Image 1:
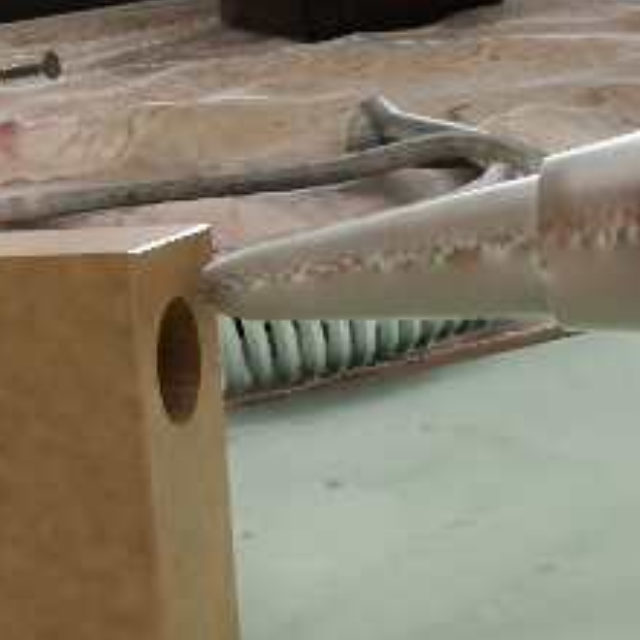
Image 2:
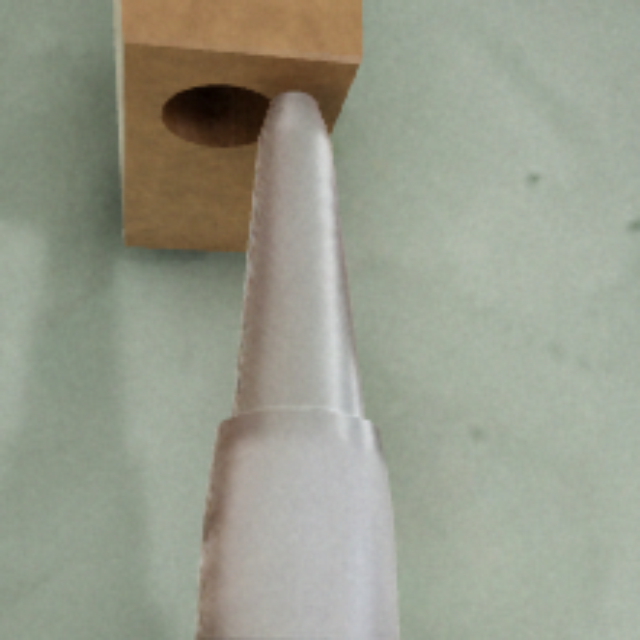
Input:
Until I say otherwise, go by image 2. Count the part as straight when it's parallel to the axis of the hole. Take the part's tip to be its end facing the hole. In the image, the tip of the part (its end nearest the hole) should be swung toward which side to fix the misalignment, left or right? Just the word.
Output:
left
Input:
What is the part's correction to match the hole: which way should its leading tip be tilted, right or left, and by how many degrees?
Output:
Left, 2 degrees
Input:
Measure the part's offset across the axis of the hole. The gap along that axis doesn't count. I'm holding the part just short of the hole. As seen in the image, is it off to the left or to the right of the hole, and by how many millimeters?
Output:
To the right, 8.0 mm
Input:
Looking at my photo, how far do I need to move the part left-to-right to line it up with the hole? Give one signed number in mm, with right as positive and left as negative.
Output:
-8.0 mm
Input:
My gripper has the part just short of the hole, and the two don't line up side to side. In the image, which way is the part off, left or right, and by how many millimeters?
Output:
Right, 8.0 mm
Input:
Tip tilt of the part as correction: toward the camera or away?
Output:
As correction, the tip should be tilted 6° toward the camera.
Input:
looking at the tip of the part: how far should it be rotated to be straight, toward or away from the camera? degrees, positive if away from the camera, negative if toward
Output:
-6°
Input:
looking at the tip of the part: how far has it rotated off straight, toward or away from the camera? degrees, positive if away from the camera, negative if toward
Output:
+6°
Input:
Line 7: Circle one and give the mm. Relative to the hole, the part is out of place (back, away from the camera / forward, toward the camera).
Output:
Forward, toward the camera, 4.9 mm
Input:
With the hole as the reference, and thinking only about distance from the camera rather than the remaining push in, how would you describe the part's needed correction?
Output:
Further from the camera
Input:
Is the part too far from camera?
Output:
No
